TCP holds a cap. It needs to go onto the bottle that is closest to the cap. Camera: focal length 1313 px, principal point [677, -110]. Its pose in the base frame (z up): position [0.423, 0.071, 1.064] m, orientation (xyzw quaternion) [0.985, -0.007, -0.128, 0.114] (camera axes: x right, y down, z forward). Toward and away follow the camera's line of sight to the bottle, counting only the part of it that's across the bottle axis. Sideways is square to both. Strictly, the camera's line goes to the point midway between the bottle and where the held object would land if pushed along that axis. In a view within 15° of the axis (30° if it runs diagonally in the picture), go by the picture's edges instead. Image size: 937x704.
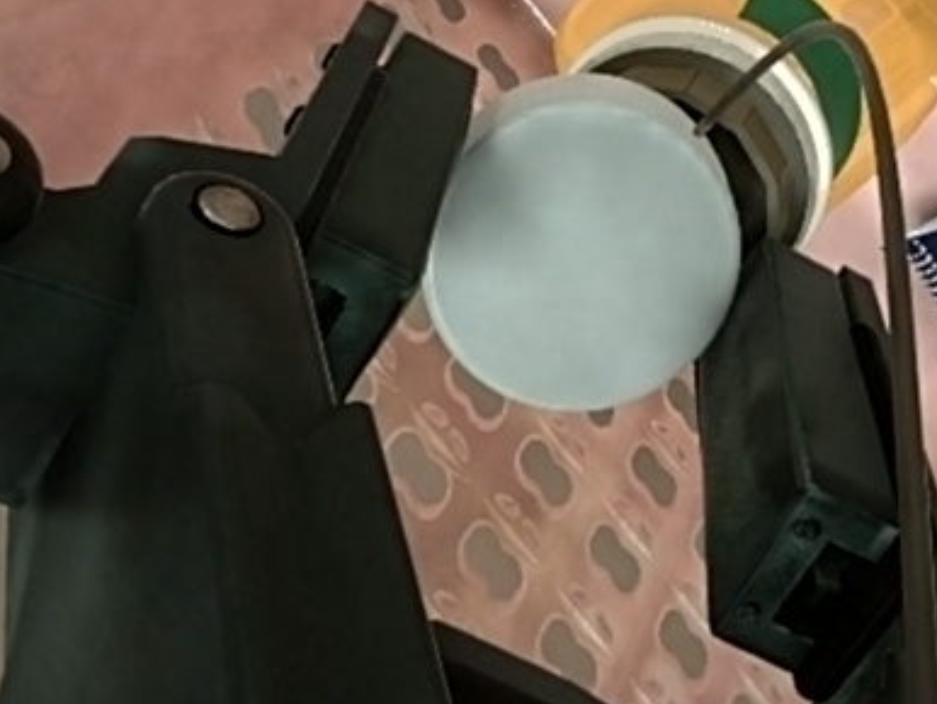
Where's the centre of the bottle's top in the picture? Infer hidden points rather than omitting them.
[657, 204]

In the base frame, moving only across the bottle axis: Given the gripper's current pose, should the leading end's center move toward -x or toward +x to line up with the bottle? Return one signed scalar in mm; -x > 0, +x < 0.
-8

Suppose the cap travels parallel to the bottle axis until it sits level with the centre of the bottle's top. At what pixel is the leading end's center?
[601, 189]

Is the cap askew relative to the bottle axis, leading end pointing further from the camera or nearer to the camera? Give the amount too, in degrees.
Further, 18 deg

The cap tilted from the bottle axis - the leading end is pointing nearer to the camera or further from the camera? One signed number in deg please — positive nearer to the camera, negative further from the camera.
-18

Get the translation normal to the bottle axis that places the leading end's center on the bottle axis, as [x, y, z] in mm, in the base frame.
[7.7, -1.4, 0.0]

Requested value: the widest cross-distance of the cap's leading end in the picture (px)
310 px

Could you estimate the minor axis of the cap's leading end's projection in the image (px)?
294 px

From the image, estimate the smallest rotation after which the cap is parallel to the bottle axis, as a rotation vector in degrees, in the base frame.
[7, -22, 0]

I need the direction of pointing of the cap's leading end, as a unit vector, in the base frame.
[-0.37, -0.12, -0.92]

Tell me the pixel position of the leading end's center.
[578, 223]

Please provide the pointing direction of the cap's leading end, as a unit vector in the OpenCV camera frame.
[-0.13, -0.09, 0.99]

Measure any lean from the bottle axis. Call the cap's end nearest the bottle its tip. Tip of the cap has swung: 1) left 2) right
1

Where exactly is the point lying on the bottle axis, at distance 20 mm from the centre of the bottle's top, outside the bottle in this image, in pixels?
[612, 280]

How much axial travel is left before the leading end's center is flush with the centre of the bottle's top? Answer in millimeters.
10 mm
